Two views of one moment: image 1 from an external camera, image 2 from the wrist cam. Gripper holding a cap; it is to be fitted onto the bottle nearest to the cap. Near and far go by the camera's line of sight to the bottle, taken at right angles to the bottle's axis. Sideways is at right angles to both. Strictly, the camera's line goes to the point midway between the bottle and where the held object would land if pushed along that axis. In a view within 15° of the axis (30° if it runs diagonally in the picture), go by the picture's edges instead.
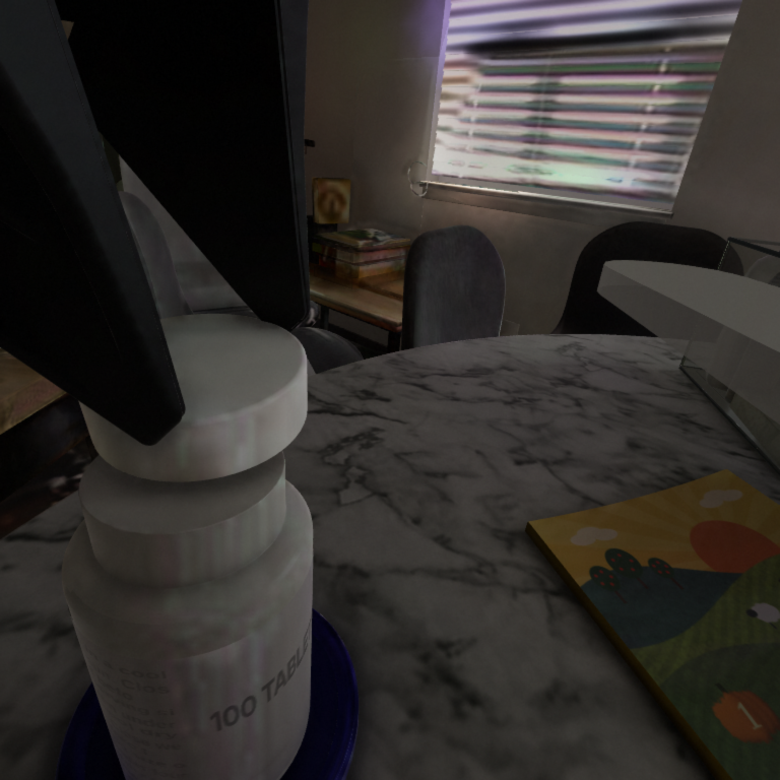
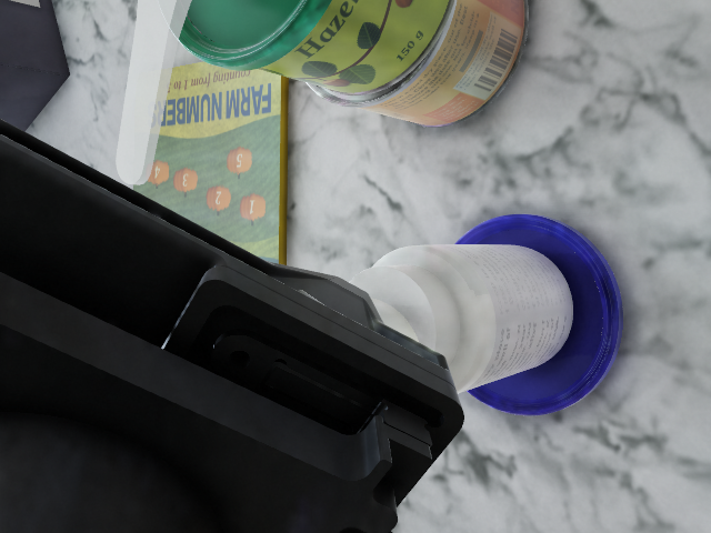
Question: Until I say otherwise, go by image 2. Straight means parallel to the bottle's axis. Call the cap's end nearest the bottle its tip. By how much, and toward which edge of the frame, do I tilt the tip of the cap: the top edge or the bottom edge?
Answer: 5° toward the top edge
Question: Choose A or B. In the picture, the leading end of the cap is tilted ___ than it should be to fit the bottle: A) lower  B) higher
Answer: A
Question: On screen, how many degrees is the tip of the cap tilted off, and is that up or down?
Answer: 5°, down
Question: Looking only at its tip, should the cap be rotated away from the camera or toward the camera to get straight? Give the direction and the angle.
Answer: Toward the camera, 5°
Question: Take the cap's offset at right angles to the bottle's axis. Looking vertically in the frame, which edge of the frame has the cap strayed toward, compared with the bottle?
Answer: The bottom edge
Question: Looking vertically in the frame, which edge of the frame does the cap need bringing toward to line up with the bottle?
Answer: The top edge
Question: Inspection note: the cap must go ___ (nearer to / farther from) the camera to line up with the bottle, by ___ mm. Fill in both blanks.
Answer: Nearer to, 7.3 mm
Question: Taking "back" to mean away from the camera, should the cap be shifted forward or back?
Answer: forward
